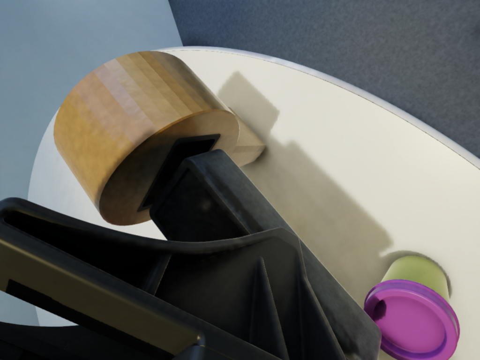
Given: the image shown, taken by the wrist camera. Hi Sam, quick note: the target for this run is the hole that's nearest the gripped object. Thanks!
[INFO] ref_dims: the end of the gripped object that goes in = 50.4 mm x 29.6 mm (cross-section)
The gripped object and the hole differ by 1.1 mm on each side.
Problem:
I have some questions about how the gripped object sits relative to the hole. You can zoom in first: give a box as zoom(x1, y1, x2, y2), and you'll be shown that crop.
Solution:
zoom(80, 90, 270, 280)
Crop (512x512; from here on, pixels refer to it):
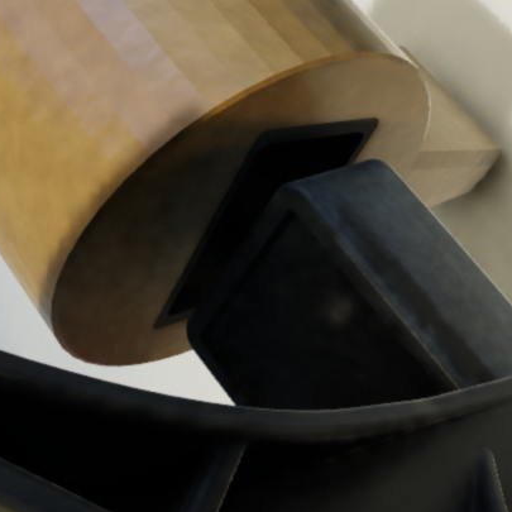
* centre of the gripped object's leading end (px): [276, 239]
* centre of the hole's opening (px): [265, 225]
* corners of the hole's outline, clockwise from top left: [260, 145], [367, 131], [269, 284], [165, 317]
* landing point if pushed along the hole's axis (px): [254, 212]
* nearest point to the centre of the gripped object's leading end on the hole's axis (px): [286, 250]

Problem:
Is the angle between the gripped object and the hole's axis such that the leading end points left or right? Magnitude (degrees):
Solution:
left, 1°

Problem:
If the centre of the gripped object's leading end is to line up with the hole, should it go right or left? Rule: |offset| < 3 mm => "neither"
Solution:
neither

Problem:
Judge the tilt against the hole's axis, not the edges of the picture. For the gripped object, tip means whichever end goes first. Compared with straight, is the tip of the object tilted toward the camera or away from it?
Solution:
The tip is tilted 5° toward the camera.

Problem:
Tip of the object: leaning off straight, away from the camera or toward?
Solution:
Toward

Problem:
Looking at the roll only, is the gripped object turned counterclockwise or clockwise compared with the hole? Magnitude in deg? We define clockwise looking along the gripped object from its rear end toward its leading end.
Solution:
0°

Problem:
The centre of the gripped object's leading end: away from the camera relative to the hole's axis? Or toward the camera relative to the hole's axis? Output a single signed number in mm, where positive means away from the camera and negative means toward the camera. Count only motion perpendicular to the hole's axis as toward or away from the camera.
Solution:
-8.3

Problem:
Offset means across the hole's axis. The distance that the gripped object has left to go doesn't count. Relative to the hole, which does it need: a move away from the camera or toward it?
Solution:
away
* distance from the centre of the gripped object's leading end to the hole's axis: 8.3 mm
